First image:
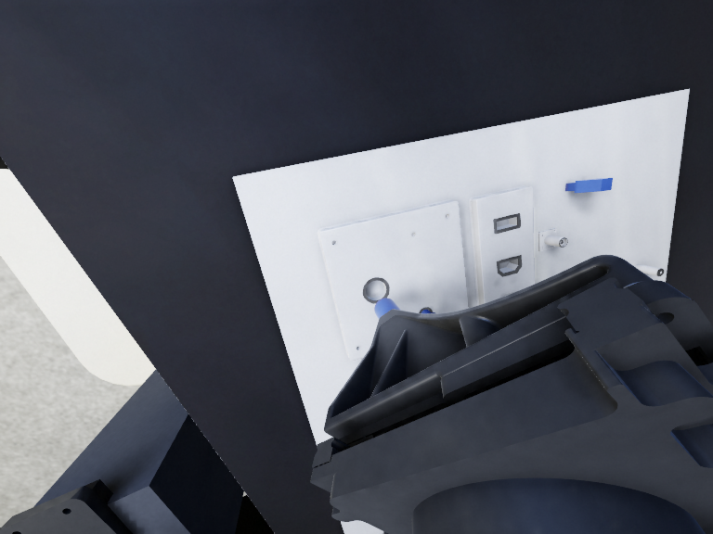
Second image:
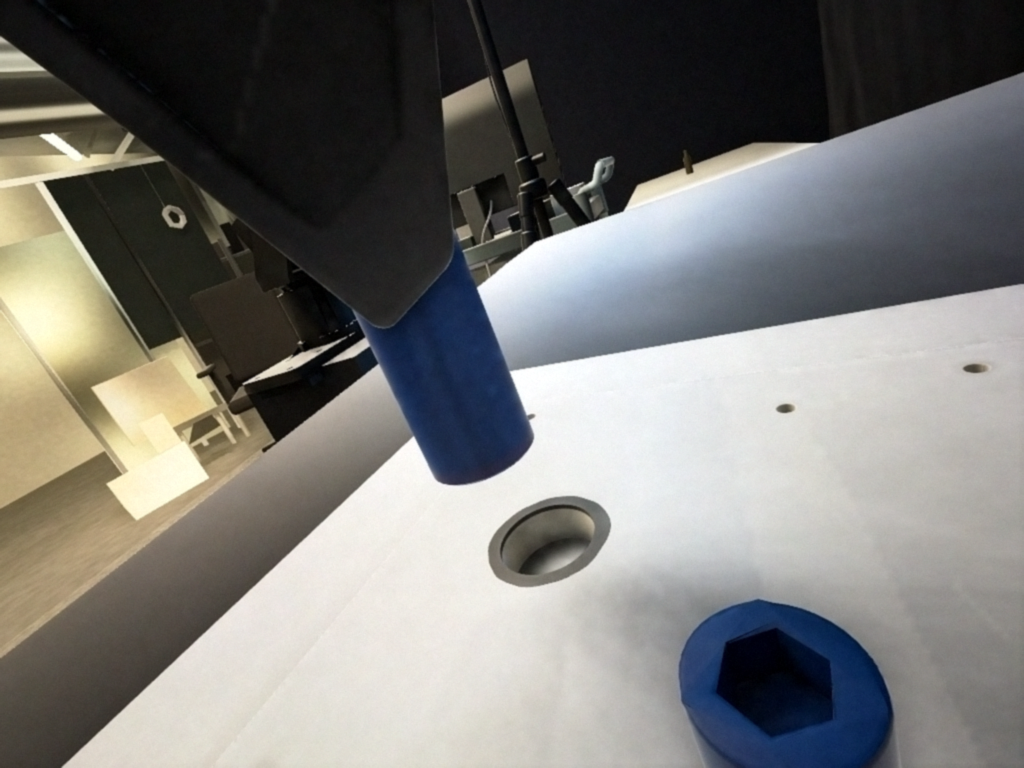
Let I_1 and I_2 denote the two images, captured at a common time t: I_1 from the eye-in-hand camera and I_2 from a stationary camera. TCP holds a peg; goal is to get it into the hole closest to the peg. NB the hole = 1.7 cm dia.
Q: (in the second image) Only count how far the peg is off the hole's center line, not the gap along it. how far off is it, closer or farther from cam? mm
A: closer, 4.7 mm
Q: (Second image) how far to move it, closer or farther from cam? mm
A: farther, 4.7 mm
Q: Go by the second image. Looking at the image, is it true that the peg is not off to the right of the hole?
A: Yes
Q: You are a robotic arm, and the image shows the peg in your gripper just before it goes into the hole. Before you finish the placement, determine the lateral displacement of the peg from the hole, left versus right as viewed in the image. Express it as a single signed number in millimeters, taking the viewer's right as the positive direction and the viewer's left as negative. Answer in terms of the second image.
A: -4.0 mm
